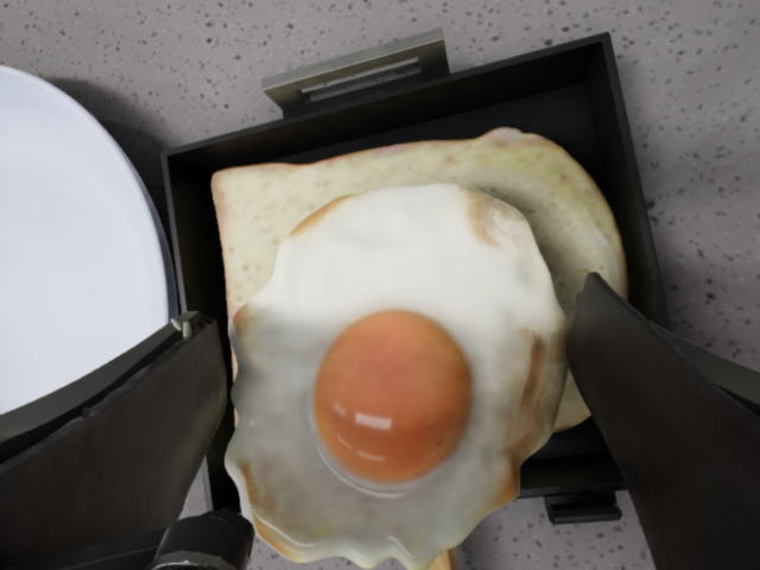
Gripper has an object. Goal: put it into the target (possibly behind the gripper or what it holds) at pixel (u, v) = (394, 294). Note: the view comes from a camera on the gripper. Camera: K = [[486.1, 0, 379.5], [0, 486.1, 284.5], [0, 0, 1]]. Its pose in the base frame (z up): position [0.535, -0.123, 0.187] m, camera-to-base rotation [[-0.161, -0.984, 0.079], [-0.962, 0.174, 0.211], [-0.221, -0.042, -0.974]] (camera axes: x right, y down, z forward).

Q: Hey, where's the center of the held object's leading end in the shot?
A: (397, 360)
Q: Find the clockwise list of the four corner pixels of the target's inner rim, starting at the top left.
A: (165, 155), (602, 39), (693, 476), (212, 516)
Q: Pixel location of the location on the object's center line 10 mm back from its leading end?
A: (394, 355)
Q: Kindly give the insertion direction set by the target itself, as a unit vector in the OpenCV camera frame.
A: [0.22, 0.04, 0.97]
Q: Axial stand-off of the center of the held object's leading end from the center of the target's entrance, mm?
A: Hard to tell from nearly end-on: roughly 23 to 40 mm. A look from the side would help.
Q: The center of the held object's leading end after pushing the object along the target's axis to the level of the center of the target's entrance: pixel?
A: (413, 350)
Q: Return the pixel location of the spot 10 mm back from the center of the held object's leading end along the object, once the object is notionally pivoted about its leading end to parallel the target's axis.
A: (389, 364)
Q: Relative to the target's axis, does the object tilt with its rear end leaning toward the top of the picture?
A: yes
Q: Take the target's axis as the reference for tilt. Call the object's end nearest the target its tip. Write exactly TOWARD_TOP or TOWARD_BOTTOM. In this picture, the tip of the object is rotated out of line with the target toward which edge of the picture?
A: TOWARD_BOTTOM
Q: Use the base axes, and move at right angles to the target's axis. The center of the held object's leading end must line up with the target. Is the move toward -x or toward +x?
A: +x
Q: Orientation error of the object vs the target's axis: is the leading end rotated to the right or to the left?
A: left
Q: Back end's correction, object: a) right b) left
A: b
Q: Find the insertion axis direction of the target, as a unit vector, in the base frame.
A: [0.00, 0.00, -1.00]
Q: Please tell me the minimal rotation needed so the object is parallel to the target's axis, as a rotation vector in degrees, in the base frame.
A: [-8, -11, 0]
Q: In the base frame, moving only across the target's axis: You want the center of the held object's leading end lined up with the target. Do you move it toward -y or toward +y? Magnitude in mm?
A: +y, 3.1 mm
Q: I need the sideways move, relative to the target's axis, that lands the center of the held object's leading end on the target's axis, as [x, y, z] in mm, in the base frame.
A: [19.0, 3.1, 0.0]
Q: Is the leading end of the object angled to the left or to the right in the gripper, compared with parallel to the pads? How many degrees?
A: right, 5°
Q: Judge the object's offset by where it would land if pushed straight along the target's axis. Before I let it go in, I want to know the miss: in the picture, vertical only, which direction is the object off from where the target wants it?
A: Down
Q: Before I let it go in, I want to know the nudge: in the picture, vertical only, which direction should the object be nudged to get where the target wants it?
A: Up
